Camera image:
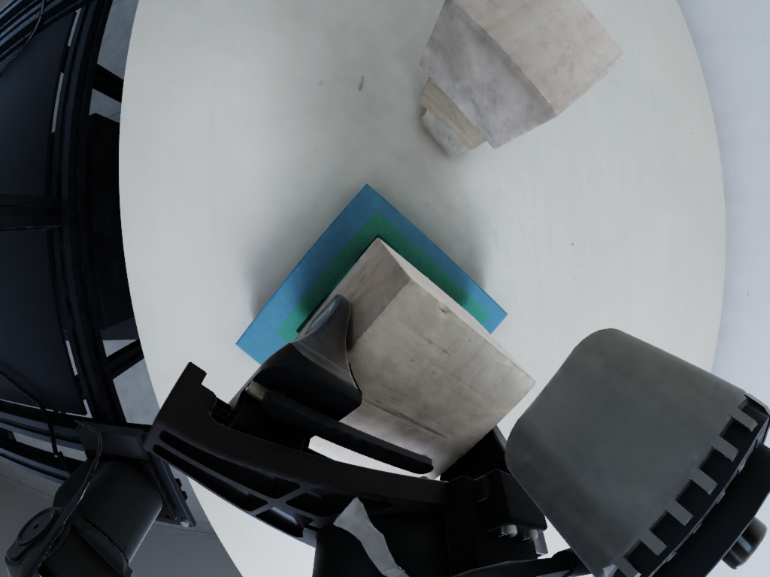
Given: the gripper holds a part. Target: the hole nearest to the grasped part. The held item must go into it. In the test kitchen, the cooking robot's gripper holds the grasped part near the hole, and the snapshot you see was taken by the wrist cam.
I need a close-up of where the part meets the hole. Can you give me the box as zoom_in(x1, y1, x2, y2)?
zoom_in(220, 130, 560, 470)
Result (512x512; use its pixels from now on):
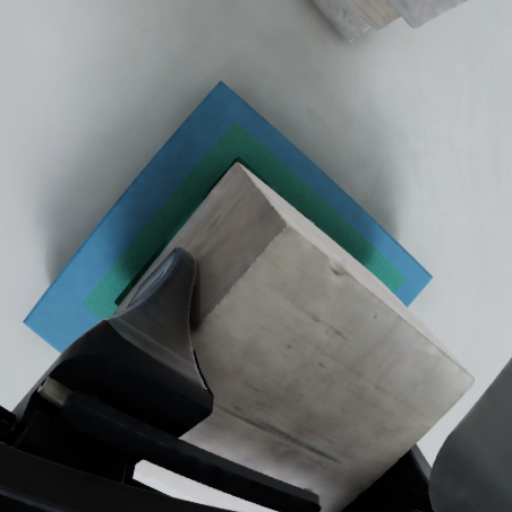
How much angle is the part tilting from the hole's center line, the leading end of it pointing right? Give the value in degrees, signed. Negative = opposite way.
-1
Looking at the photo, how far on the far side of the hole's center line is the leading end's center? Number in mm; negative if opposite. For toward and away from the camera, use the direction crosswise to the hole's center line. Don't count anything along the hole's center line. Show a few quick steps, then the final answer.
Leading end at (249, 297), hole at (248, 292)
Gap along the axis ≈ 10.0 mm
Pushed straight in, it lands at (246, 290)
Its miss has a component of 2.4 px towards the camera
Scale that way ≈ 2.28 px/mm
Offset = 2.4 / 2.28 = 1.1 mm
So: -1.1
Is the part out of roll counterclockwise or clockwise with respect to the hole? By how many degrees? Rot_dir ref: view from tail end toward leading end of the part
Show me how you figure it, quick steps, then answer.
Across its leading end, its midline runs from (189, 364) to (313, 223)
Matched to the hole, that would run from (187, 362) to (315, 225)
So it's rolled about 2° counterclockwise
So: 2° counterclockwise
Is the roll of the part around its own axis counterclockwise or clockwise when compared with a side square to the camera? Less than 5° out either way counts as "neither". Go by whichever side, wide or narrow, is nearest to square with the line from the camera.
counterclockwise
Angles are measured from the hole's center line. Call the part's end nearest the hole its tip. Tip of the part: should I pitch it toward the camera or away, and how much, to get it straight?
Away, 10°
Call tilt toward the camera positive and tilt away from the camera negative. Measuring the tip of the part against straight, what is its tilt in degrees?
+10°
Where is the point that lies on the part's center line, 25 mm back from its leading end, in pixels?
(260, 326)
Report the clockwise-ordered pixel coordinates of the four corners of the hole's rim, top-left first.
(238, 155), (378, 281), (257, 411), (113, 302)
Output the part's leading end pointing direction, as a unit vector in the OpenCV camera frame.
[-0.16, -0.32, 0.93]
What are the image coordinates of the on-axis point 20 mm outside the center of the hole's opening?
(253, 306)
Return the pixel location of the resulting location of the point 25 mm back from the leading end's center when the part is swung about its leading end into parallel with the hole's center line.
(256, 316)
